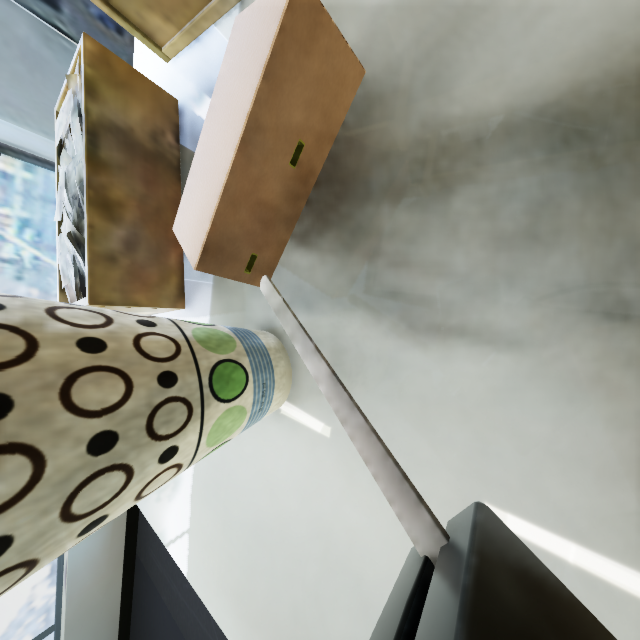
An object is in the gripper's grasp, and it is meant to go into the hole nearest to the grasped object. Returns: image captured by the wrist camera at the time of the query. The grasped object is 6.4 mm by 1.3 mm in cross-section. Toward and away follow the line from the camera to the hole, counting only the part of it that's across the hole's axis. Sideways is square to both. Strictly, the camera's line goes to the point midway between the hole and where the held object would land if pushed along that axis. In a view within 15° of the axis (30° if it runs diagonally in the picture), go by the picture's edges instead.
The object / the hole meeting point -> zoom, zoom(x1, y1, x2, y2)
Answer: zoom(210, 240, 310, 340)
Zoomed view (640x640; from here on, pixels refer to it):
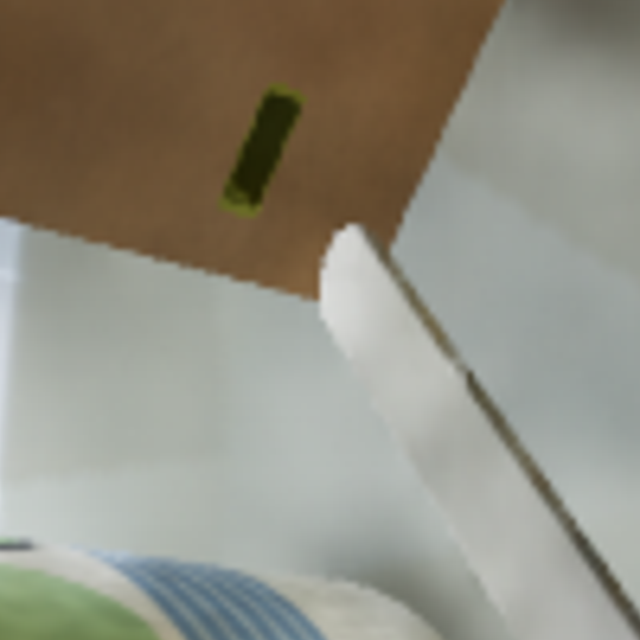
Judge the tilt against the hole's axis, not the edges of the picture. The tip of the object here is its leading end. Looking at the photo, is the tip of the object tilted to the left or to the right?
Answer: To the right.
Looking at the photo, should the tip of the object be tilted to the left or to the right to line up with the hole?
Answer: To the left.
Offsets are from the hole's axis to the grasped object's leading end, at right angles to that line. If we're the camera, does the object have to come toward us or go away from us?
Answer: toward us
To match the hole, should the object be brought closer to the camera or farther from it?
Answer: Closer
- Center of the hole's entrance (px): (261, 151)
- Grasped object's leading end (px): (335, 255)
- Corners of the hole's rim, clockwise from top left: (267, 89), (301, 102), (256, 210), (222, 199)
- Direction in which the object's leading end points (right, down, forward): [-0.47, -0.59, 0.66]
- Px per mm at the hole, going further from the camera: 14.9
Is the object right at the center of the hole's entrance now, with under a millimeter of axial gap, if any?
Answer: No
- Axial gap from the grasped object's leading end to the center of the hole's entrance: 6 mm
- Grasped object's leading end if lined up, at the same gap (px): (301, 193)
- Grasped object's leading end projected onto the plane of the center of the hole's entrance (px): (296, 212)
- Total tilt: 6 deg
